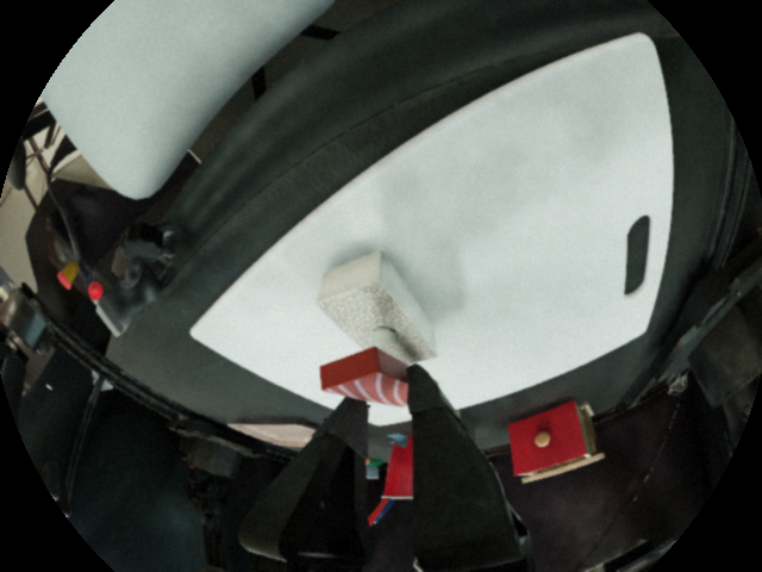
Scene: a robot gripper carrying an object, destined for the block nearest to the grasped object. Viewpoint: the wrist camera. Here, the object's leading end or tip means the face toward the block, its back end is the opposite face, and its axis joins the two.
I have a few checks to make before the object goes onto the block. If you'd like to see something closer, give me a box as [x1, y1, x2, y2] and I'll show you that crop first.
[290, 250, 500, 460]
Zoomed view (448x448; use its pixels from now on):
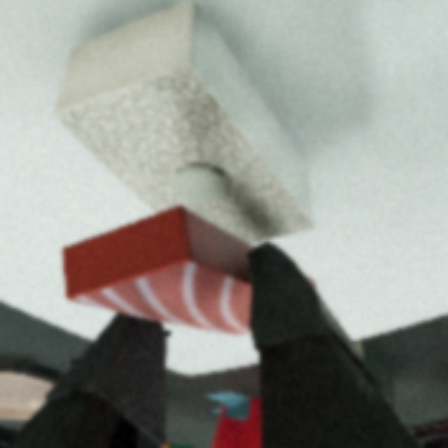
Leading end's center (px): x=214, y=269
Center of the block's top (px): x=198, y=186
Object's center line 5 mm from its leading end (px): x=218, y=290
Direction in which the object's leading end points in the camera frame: [-0.18, -0.79, 0.58]
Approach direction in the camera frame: [0.02, -0.71, 0.70]
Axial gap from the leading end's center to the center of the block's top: 21.5 mm
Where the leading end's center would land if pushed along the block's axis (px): x=214, y=187
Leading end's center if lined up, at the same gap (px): x=196, y=268

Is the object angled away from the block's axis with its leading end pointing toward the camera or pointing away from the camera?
Toward

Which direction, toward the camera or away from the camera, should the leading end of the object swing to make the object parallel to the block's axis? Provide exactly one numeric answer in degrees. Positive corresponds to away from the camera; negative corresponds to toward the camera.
8.6

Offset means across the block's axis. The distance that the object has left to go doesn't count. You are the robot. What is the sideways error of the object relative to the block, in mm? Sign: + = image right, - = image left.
+3.8 mm

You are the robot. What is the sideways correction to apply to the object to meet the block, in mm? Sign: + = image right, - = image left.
-3.8 mm
